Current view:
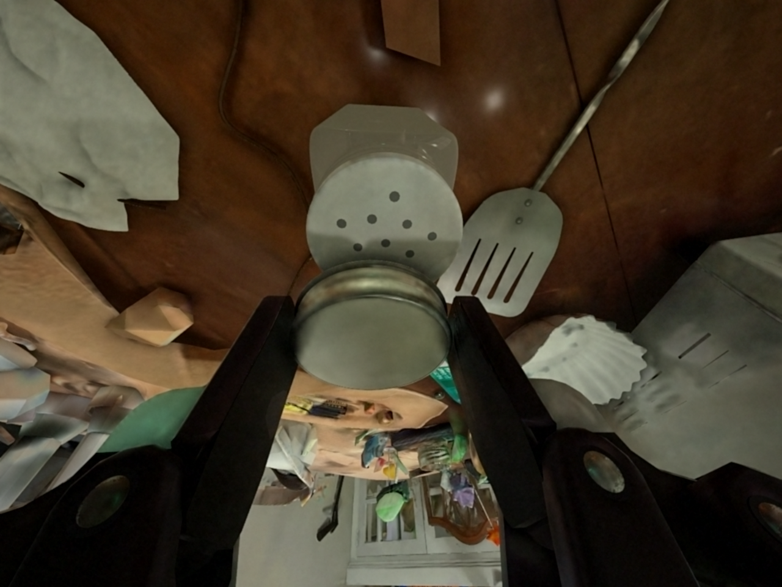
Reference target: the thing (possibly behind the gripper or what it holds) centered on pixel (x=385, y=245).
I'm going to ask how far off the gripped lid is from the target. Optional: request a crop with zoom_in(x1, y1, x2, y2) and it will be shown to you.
zoom_in(250, 60, 580, 390)
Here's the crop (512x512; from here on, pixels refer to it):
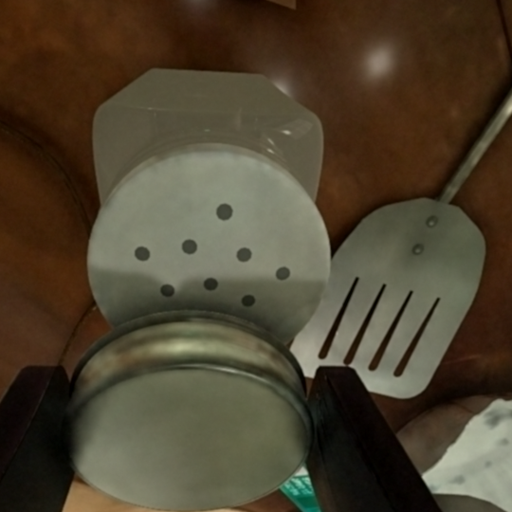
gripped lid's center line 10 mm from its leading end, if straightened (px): (190, 450)
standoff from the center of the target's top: 5.4 mm

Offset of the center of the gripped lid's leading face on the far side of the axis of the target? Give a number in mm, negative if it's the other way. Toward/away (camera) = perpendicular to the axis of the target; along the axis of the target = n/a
23.1
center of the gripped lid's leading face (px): (190, 406)
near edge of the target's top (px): (213, 150)
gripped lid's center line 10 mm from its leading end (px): (190, 449)
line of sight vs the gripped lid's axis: 48°
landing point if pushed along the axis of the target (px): (191, 386)

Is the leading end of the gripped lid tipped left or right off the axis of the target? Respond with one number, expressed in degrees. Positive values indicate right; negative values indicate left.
0
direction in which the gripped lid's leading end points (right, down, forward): [-0.05, -0.66, 0.75]
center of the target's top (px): (210, 287)

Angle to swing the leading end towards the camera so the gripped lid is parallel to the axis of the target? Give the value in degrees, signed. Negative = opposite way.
1

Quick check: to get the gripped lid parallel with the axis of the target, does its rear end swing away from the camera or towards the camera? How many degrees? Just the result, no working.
1° away
